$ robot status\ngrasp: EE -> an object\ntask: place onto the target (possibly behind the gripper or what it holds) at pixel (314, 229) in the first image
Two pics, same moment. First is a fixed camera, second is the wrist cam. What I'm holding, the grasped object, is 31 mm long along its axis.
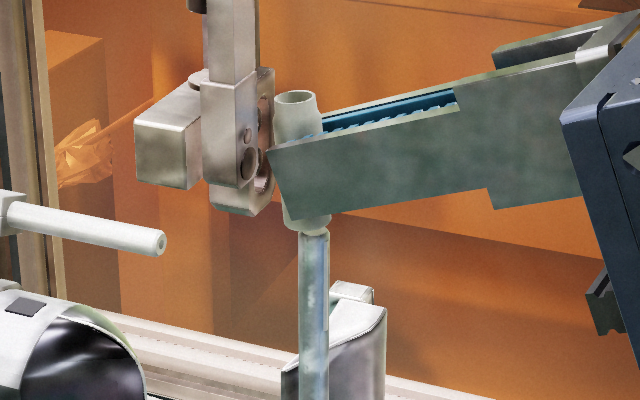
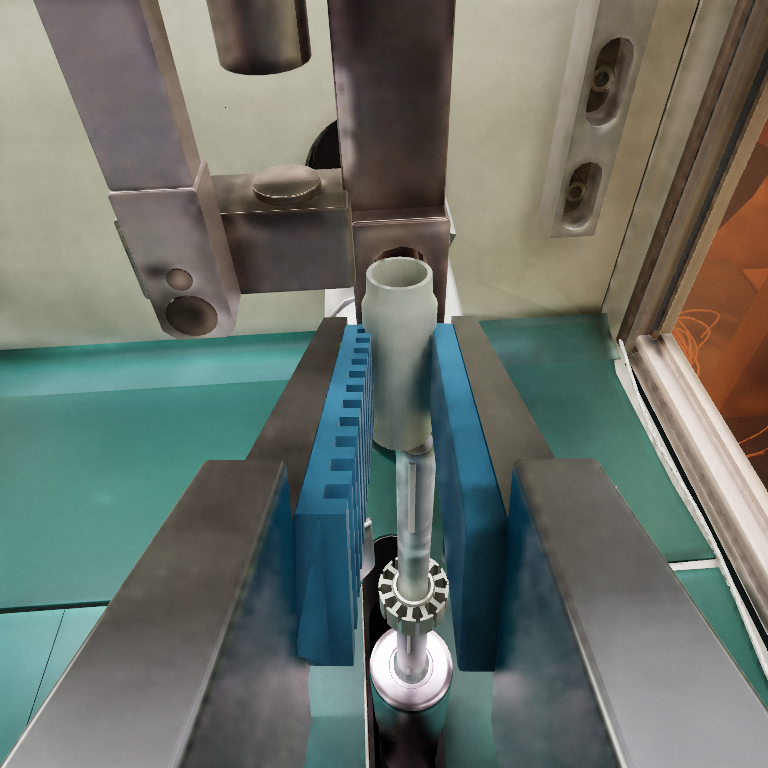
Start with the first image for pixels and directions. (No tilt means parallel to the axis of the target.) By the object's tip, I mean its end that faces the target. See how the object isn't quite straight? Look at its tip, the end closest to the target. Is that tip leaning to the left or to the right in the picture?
Right

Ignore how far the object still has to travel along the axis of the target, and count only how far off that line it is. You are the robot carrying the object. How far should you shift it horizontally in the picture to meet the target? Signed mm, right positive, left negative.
+1.4 mm

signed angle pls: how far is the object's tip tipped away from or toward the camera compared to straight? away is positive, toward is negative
-3°

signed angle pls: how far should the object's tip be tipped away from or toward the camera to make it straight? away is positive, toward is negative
+3°

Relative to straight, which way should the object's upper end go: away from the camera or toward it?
Its upper end should go toward the camera.

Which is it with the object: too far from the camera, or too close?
Too close to the camera, 2.5 mm.

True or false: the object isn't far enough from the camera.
True
